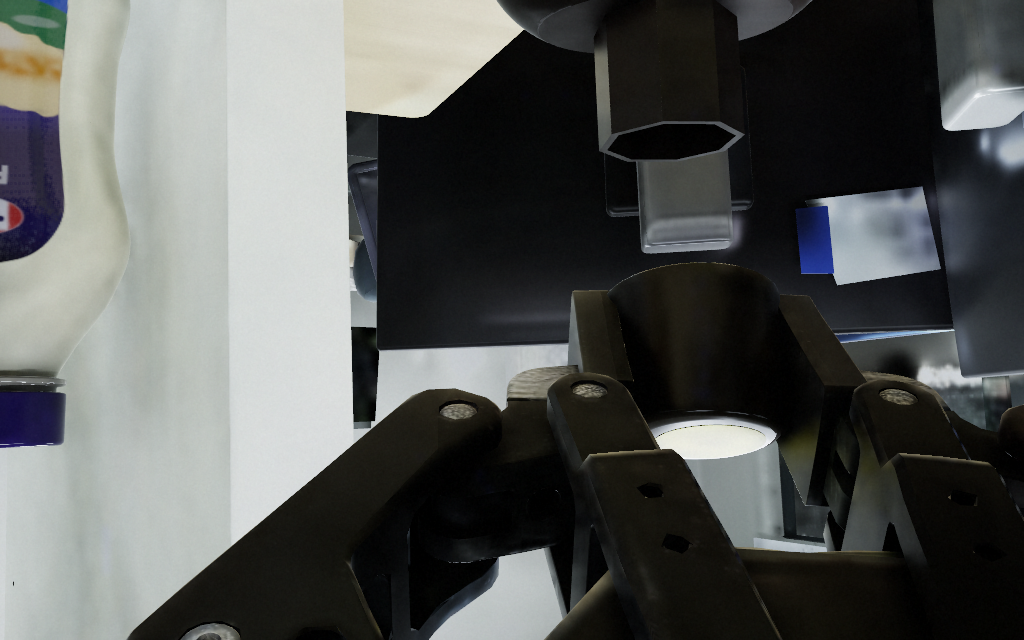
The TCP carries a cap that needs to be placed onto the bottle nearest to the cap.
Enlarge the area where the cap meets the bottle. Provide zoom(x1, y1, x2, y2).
zoom(400, 0, 870, 470)
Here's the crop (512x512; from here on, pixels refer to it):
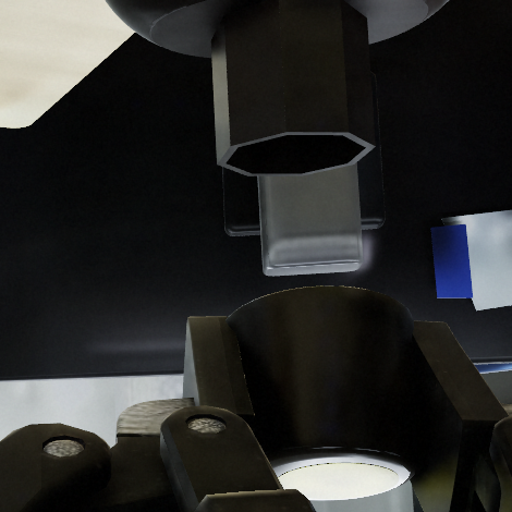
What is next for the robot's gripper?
Swing the cap's back end 19° away from the camera, pivoting on its leading end. Move the cap 2 mm left and 4 mm toward the camera. Then guide it straight on.
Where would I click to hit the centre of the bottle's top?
[294, 155]
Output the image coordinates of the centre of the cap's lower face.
[315, 329]
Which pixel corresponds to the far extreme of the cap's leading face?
[317, 366]
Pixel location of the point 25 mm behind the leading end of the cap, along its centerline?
[324, 471]
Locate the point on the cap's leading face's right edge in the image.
[413, 323]
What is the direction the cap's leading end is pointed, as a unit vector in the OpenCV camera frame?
[0.02, -0.91, 0.42]
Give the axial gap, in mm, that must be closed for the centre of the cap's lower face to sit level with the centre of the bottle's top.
29 mm
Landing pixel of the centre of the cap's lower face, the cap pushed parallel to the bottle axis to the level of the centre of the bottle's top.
[305, 161]
